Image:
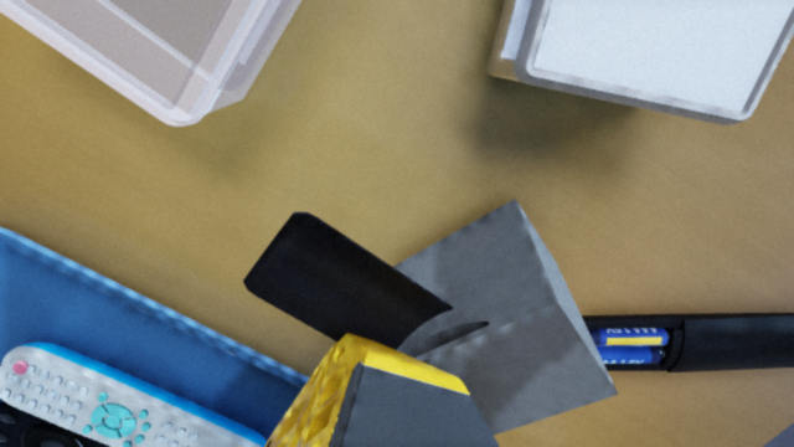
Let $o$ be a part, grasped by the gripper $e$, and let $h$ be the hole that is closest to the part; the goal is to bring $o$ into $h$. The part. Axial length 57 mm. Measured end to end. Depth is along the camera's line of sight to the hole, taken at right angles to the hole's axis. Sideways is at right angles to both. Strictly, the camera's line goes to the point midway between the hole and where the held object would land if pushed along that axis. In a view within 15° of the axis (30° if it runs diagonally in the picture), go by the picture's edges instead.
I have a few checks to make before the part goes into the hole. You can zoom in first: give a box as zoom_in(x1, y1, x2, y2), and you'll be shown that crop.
zoom_in(210, 80, 550, 420)
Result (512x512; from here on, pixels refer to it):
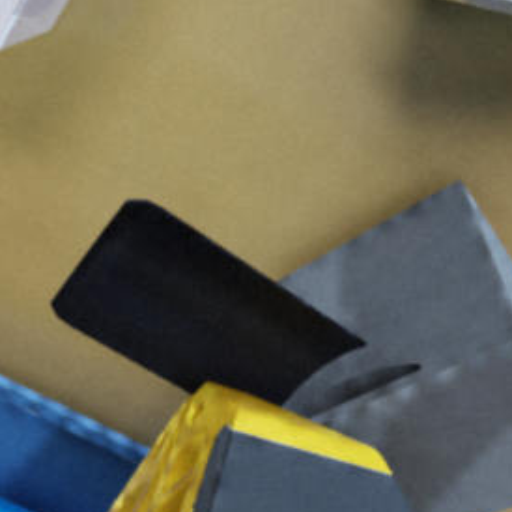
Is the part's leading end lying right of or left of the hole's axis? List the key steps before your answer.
Leading end at [311, 382], hole at [346, 390]
Gap along the axis ≈ 5.7 mm
Pushed straight in, it lands at [325, 399]
Its miss has a component of 21.4 px left
Scale that way ≈ 4.44 px/mm
Offset = 21.4 / 4.44 = 4.8 mm
So: Left
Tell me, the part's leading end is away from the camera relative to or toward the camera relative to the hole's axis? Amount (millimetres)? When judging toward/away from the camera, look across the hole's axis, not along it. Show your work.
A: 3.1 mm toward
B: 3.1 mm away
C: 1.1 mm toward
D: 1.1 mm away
Leading end at [311, 382], hole at [346, 390]
Gap along the axis ≈ 5.7 mm
Pushed straight in, it lands at [325, 399]
Its miss has a component of 7.9 px away from the camera
Scale that way ≈ 2.54 px/mm
Offset = 7.9 / 2.54 = 3.1 mm
So: B
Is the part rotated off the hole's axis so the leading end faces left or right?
Right
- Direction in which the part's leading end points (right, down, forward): [0.79, 0.55, 0.28]
